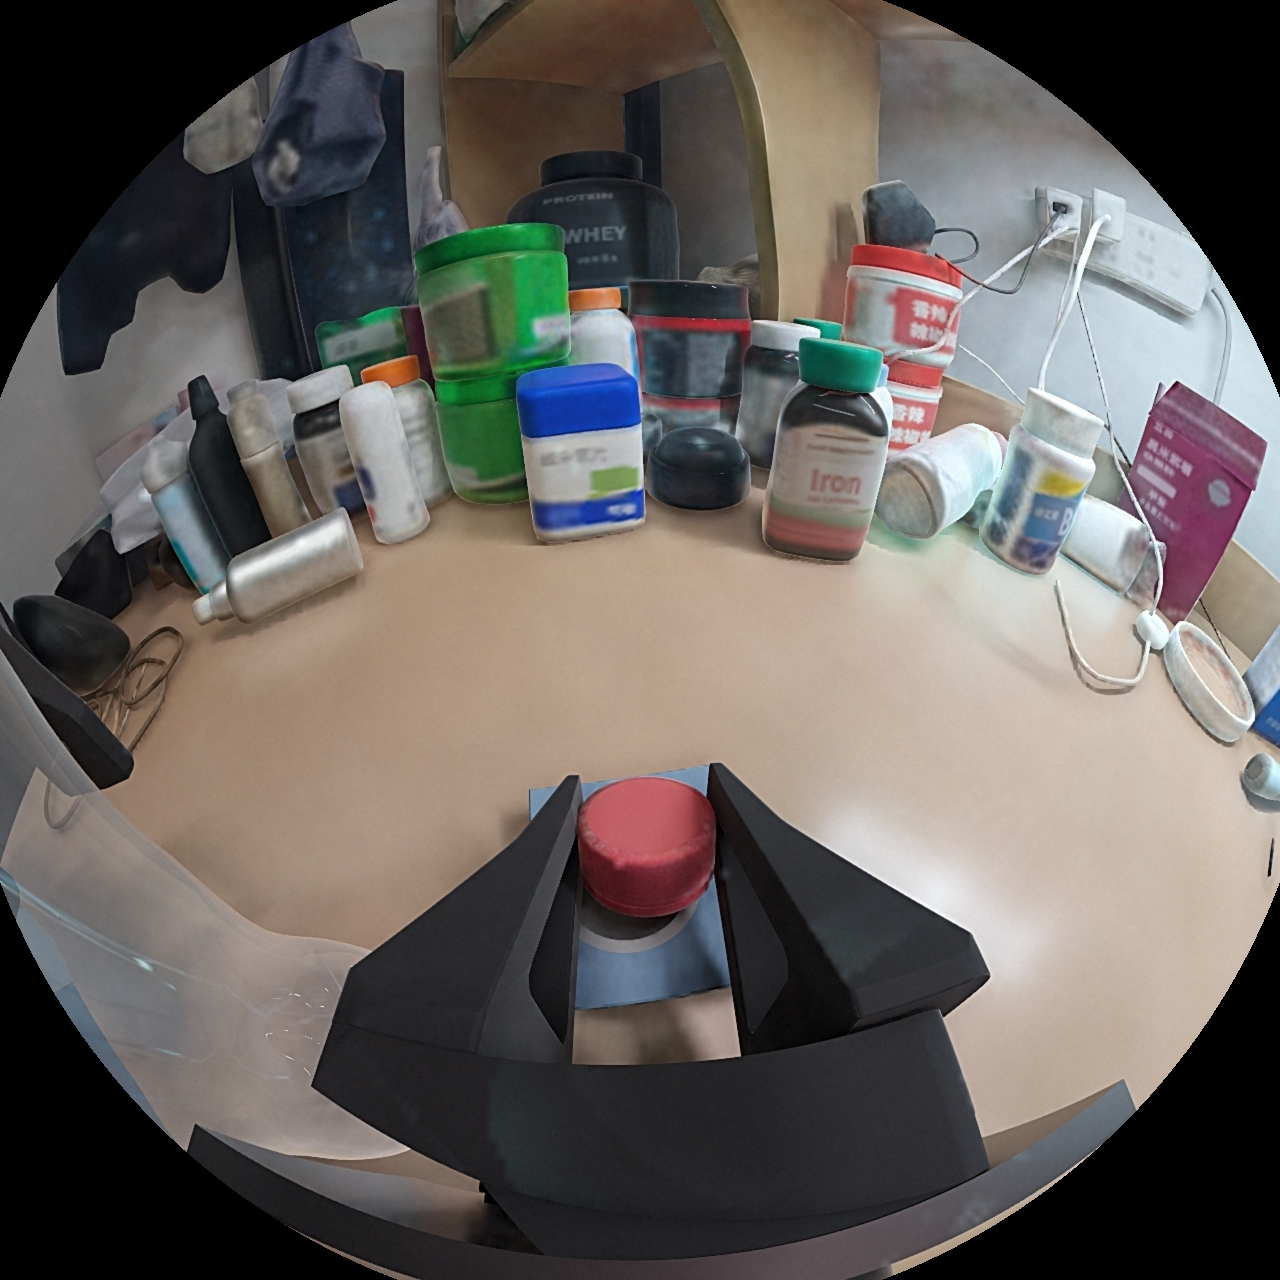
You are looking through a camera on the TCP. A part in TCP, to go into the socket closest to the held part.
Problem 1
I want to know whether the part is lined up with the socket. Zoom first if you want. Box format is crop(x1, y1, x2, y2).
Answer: crop(480, 700, 790, 1010)
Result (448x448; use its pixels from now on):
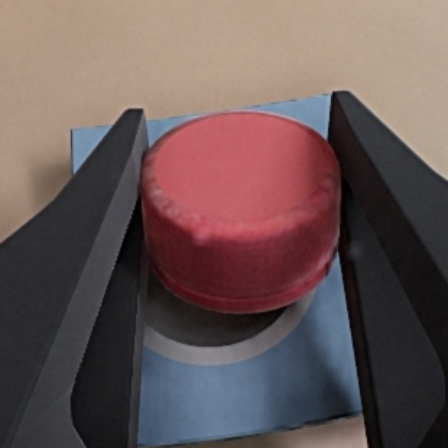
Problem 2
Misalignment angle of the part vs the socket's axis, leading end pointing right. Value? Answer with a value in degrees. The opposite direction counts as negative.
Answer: -3
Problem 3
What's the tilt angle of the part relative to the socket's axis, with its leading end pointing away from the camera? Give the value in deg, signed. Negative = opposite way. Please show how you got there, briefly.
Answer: If it were straight, the part would be seen about 18° from end-on
It's seen about 44° from end-on
Its upper end leans 44 - 18 = 26° away from the camera, so its leading end points toward the camera
=> -26
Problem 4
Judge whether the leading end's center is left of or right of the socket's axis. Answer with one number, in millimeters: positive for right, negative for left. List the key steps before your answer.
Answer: Leading end at (242, 242), socket at (209, 260)
Gap along the axis ≈ 12.1 mm
Pushed straight in, it lands at (243, 261)
Its miss has a component of 33.5 px right
Scale that way ≈ 5.44 px/mm
Offset = 33.5 / 5.44 = 6.2 mm
=> 6.2
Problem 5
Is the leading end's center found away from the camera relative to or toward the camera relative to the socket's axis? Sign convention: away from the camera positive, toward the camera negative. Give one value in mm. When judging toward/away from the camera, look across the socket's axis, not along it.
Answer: -1.2
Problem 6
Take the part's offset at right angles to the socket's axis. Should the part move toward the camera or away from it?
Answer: away
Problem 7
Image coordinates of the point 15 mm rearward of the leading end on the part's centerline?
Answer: (240, 176)
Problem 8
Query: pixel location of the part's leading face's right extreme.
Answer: (335, 230)
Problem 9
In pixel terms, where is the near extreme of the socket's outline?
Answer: (221, 346)
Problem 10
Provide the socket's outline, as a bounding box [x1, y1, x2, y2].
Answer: [118, 180, 300, 347]
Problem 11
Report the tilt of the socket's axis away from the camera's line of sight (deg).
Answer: 17 degrees
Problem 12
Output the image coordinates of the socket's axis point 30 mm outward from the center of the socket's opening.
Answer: (196, 203)
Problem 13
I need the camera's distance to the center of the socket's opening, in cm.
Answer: 13.1 cm
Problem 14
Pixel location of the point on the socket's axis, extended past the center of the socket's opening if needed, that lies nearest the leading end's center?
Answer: (205, 240)
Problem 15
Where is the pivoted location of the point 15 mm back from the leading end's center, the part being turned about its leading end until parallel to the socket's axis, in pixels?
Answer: (240, 211)
